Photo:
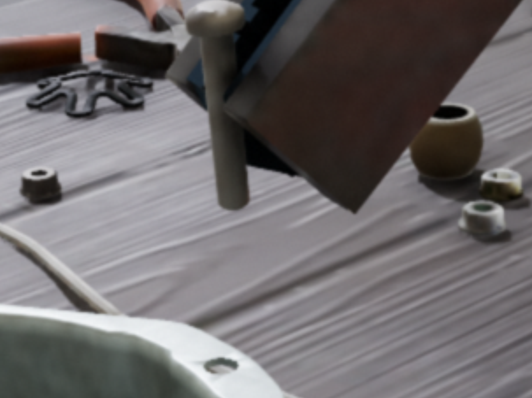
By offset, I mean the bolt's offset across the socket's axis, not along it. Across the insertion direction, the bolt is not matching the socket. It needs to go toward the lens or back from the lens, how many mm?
Toward the lens, 6 mm.
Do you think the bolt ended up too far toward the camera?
No
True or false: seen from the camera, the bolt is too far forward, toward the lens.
False
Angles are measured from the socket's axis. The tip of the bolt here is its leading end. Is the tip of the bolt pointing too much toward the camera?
No
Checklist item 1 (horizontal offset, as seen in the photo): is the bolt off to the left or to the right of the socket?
Right
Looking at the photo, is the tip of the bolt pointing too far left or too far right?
It's pointing too far right.
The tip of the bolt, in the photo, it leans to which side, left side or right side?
right
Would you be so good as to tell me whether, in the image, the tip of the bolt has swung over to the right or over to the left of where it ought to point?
It has swung 4° over to the right.
